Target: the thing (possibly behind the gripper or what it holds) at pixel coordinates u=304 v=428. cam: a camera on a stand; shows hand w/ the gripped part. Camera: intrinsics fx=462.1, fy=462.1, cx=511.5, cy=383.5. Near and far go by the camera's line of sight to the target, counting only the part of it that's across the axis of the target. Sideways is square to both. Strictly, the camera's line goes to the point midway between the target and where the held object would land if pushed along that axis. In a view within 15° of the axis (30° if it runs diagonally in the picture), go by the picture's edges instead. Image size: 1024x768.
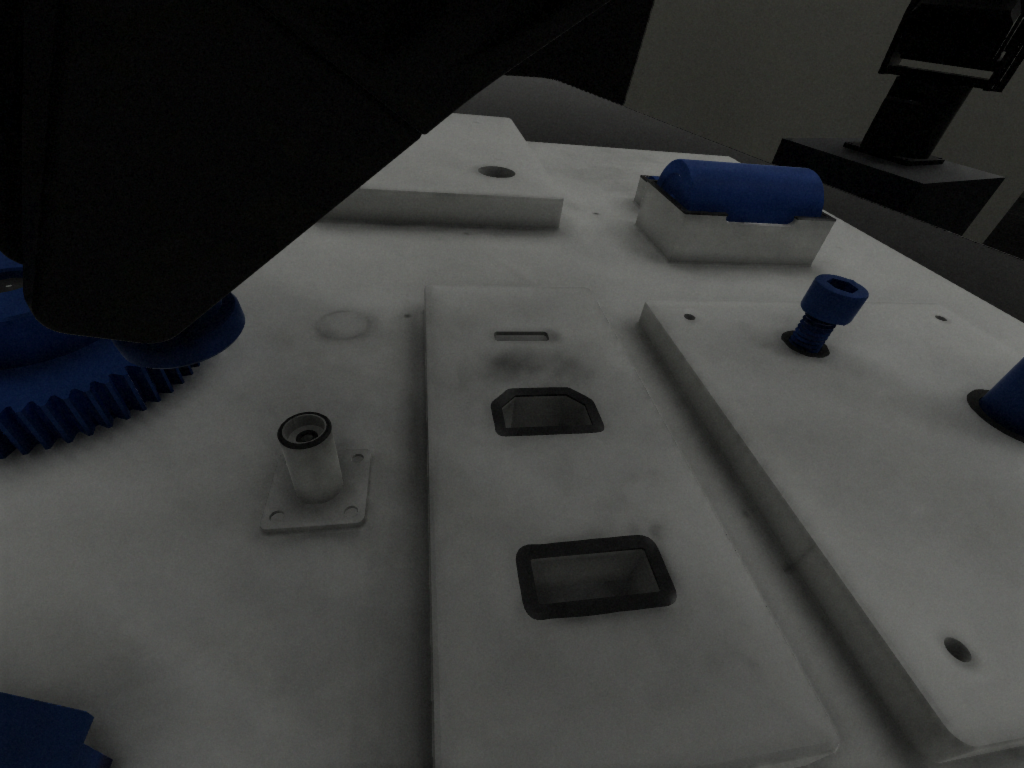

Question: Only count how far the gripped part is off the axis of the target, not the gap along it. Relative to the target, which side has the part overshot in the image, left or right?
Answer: Left
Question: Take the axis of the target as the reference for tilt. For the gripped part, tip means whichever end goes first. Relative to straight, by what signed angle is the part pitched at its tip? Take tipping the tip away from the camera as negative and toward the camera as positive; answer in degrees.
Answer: -2°
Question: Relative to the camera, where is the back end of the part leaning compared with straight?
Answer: Toward the camera
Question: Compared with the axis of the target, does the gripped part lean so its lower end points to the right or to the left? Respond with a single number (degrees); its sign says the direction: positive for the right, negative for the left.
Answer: 5
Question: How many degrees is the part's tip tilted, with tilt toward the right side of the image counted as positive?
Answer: 5°
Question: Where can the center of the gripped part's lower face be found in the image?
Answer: [187, 333]
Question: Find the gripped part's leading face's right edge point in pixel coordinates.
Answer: [246, 317]
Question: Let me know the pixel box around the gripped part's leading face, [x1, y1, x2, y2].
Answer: [122, 302, 246, 371]
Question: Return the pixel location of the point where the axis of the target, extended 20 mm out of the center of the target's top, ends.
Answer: [277, 327]
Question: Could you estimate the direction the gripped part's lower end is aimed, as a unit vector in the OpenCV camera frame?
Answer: [-0.04, 0.71, 0.71]
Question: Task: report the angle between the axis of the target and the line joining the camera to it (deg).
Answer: 46
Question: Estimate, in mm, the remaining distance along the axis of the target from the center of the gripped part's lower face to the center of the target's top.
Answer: 20 mm
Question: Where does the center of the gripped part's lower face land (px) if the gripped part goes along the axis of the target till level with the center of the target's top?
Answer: [231, 439]
